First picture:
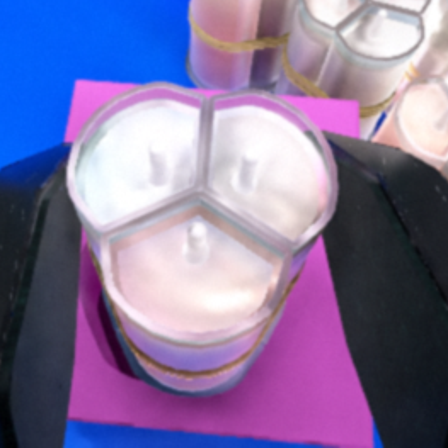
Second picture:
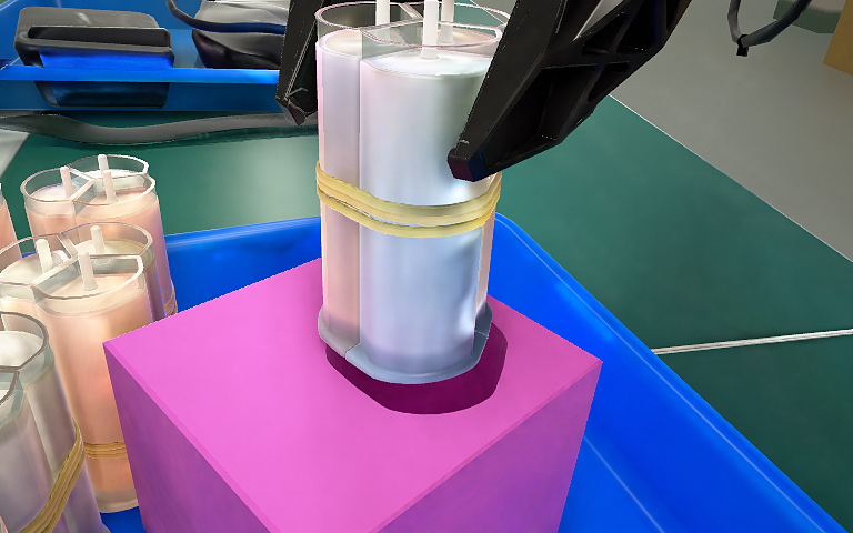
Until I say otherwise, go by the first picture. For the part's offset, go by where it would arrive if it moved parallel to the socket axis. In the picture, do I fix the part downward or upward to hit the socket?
Fix it upward in the picture.
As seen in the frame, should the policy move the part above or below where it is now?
Above
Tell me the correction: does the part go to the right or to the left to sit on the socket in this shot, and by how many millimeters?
To the left, 6.1 millimeters
